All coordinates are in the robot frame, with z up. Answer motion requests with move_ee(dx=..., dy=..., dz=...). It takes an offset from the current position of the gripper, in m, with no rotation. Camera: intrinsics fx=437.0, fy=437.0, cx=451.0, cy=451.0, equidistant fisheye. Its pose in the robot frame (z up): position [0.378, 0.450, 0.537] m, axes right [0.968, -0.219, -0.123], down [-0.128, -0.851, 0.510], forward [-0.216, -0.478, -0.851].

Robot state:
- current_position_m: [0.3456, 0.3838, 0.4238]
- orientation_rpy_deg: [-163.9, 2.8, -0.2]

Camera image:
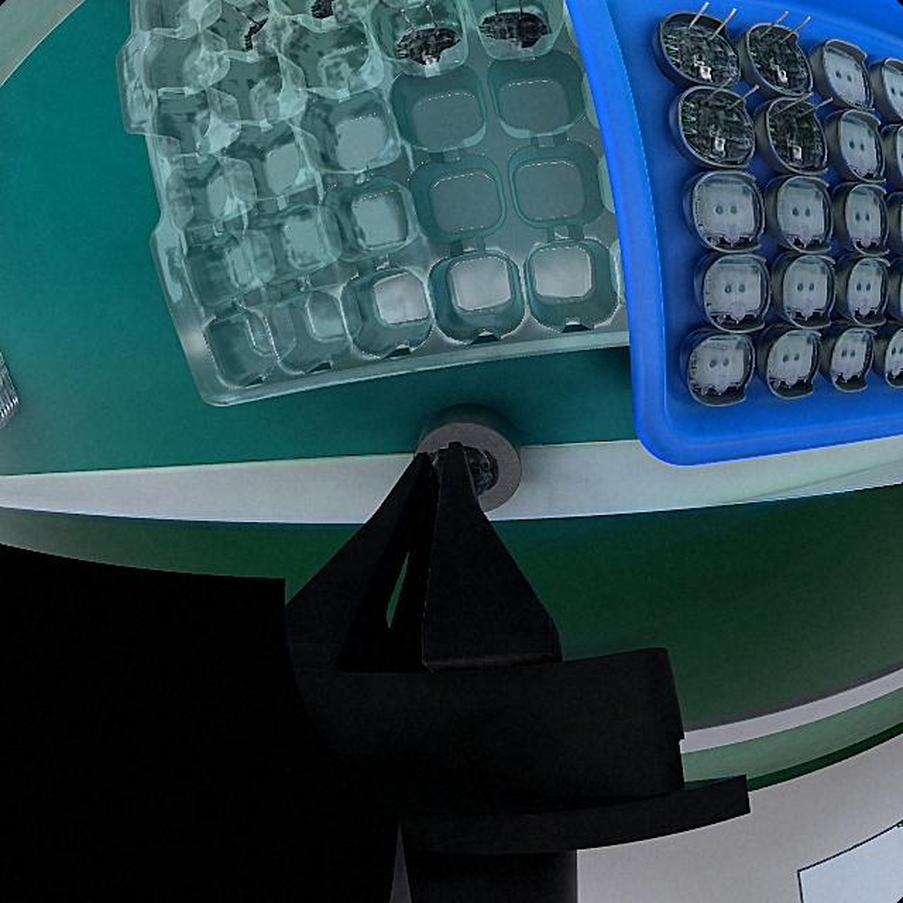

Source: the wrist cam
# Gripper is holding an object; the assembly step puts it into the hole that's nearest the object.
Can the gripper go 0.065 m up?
move_ee(dx=0.0000, dy=0.0000, dz=0.0650)
